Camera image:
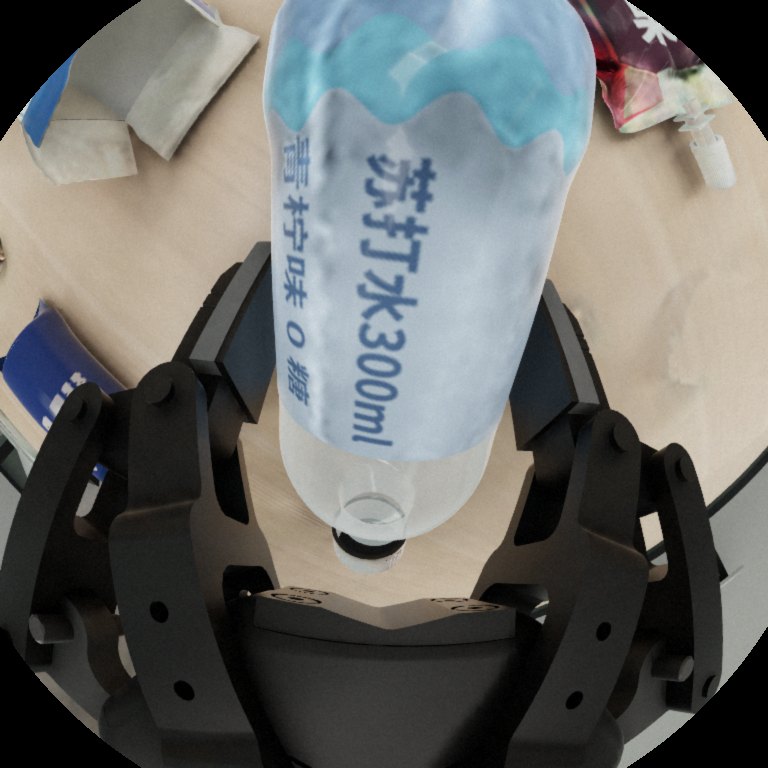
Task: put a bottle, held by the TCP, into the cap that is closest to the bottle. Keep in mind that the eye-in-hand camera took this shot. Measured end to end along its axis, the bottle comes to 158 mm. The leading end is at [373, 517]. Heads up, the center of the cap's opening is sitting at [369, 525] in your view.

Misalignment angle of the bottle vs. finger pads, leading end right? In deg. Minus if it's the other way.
+1
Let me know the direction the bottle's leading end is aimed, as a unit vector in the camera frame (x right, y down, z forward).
[-0.09, 0.81, 0.58]
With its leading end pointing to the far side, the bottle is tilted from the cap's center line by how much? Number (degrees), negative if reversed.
+3
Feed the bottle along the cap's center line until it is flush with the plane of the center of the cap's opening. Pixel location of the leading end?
[373, 521]
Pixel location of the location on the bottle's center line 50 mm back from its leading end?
[385, 428]
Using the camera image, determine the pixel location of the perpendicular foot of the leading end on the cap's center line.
[370, 521]
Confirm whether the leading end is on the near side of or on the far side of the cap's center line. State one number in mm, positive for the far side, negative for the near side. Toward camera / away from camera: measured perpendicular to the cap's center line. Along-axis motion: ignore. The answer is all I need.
+2.0
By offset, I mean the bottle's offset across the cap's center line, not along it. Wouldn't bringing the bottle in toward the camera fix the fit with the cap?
Yes
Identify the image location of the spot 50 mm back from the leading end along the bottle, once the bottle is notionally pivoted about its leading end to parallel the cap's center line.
[379, 423]
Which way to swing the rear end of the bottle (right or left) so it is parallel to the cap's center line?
left
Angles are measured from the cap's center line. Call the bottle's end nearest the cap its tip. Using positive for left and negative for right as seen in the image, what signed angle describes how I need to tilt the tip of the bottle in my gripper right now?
-2°
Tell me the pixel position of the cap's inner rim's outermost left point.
[335, 523]
